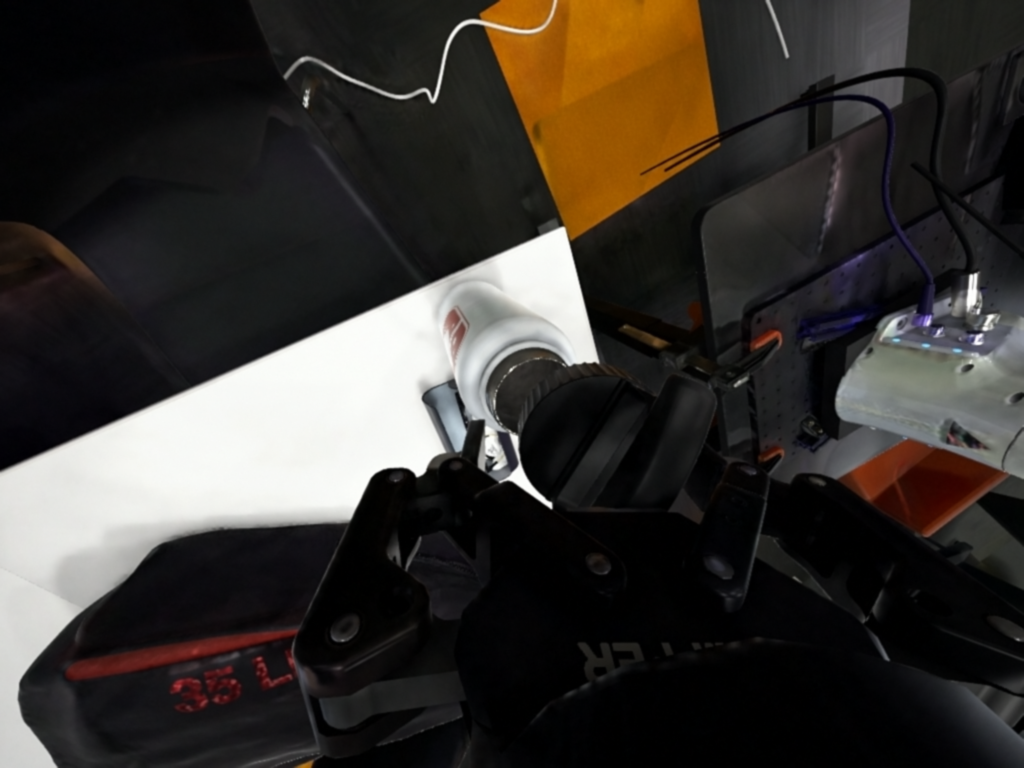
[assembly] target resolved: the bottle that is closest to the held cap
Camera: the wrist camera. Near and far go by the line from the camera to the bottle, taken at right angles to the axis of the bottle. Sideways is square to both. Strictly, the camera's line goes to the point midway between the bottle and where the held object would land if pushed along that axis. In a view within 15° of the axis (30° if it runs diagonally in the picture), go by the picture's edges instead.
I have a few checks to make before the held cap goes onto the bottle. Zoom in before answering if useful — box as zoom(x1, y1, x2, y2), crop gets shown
zoom(470, 240, 800, 570)
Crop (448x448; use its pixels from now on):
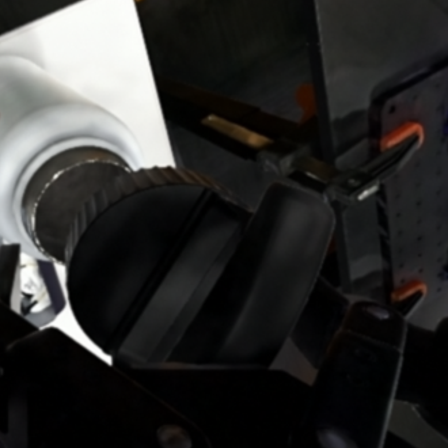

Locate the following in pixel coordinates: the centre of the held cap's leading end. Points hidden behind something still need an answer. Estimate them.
(156, 252)

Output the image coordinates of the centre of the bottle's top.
(90, 216)

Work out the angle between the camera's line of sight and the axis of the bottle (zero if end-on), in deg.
34°

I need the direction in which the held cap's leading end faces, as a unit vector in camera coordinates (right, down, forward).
[0.00, -0.32, 0.95]

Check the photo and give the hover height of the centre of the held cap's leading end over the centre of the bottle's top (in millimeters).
48 mm

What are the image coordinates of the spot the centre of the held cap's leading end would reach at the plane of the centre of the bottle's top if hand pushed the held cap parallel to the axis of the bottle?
(109, 200)

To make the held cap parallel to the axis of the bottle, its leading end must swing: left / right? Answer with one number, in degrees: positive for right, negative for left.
-9

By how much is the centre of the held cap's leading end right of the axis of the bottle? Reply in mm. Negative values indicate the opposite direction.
12

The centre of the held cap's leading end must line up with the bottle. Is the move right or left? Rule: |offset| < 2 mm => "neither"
left

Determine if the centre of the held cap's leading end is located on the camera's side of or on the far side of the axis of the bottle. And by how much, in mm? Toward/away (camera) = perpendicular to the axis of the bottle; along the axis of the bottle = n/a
0 mm

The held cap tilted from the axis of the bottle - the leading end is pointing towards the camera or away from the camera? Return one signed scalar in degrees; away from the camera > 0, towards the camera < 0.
14

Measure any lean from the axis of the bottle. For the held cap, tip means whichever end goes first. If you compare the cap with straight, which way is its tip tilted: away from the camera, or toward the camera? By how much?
Away from the camera, 14 degrees

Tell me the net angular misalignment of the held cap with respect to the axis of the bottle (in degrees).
16°
